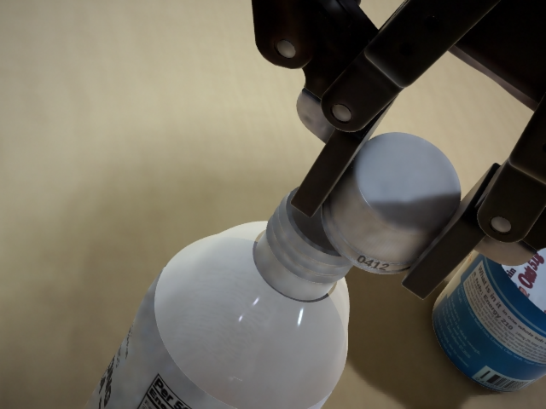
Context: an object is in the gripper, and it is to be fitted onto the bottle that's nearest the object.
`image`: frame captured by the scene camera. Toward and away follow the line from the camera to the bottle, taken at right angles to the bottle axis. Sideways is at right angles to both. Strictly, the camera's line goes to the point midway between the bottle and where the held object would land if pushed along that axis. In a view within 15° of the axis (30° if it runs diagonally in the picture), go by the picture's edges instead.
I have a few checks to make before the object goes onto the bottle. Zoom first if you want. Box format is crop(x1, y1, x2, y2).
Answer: crop(210, 159, 460, 409)
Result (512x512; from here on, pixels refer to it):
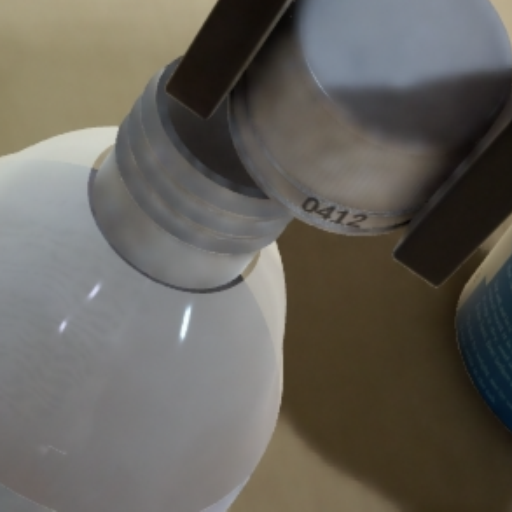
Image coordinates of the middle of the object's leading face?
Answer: [342, 125]
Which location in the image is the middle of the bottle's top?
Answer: [241, 122]
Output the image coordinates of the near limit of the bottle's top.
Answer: [200, 174]
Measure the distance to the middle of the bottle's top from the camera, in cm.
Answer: 25.3 cm
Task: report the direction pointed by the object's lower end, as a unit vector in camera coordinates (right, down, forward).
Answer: [-0.25, 0.46, 0.85]
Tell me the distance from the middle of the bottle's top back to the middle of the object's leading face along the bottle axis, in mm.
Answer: 5
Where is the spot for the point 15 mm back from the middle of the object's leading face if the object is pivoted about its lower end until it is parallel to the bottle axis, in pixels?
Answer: [397, 55]
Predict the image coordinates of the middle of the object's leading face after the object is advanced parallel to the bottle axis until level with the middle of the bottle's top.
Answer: [324, 147]
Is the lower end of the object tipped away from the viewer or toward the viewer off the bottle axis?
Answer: away
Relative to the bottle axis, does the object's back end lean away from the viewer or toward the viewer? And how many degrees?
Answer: 16 degrees toward
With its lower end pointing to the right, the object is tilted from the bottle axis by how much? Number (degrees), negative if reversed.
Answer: 1
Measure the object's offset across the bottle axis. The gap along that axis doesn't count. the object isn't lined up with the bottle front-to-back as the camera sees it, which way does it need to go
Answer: forward, toward the camera
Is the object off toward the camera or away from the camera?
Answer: away from the camera
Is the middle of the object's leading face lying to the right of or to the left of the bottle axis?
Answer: right
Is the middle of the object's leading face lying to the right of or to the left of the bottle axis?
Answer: right
